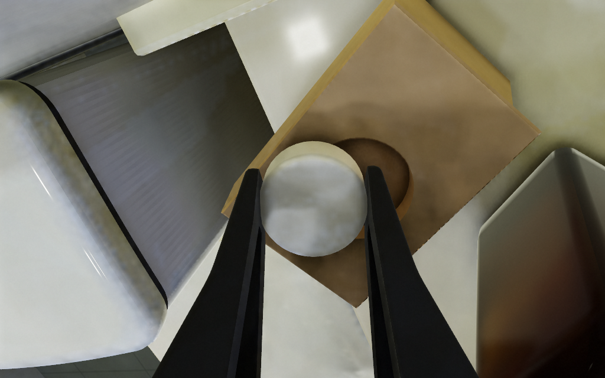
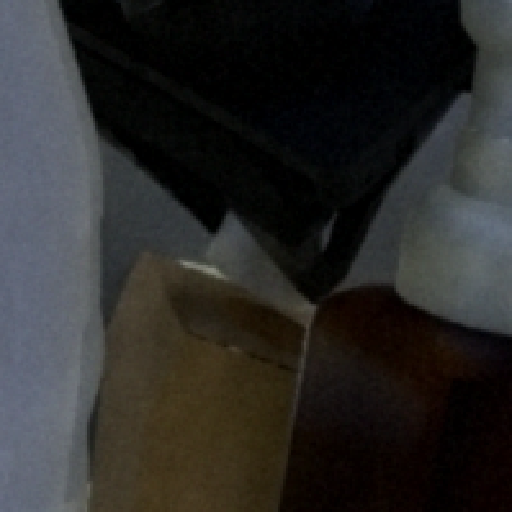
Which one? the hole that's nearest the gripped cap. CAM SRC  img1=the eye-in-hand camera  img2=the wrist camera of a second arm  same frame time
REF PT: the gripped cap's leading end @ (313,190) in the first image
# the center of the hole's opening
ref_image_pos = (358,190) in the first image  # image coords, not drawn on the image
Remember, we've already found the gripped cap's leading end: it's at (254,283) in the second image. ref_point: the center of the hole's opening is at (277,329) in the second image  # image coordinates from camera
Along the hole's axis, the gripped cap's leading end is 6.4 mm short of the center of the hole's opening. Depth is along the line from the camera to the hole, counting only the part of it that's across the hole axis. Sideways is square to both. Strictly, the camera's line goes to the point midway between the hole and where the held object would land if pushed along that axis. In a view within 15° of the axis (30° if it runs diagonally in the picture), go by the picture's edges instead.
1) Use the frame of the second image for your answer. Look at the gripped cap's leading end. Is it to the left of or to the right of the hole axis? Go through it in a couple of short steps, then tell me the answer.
Leading end at (254,283), hole at (277,329)
Gap along the axis ≈ 6.4 mm
Pushed straight in, it lands at (244,303)
Its miss has a component of 41.0 px to the left
Scale that way ≈ 3.72 px/mm
Offset = 41.0 / 3.72 = 11.0 mm
So: Left
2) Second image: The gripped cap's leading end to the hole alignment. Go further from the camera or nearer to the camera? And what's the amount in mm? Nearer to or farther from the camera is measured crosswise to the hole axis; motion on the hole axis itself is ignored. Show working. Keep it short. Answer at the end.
The second image: leading end at (254,283), hole at (277,329)
The first image: leading end at (313,190), hole at (358,190)
Let g be the gap along the axis, d the offset away from the second image's camera, and s the offset to the right in the second image
s ≈ -11.0 mm
In the second image it looks 8.3 mm out along the axis: 0.97 g + 0.26 d = 8.3
In the first image it looks -1.6 mm out along the axis: 0.4 g - 0.87 d - 0.3 s = -1.6
Solving: g = 6.3 mm, d = 8.5 mm
So: Nearer, 8.5 mm
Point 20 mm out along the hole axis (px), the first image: (361,219)
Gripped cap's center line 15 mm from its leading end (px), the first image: (312,208)
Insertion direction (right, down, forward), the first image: [0.05, -0.39, 0.92]
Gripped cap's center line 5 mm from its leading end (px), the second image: (262,267)
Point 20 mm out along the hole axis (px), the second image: (309,263)
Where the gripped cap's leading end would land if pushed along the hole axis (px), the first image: (314,182)
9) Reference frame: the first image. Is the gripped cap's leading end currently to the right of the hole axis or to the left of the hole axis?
Left
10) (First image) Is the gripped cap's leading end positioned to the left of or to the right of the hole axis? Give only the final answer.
Left
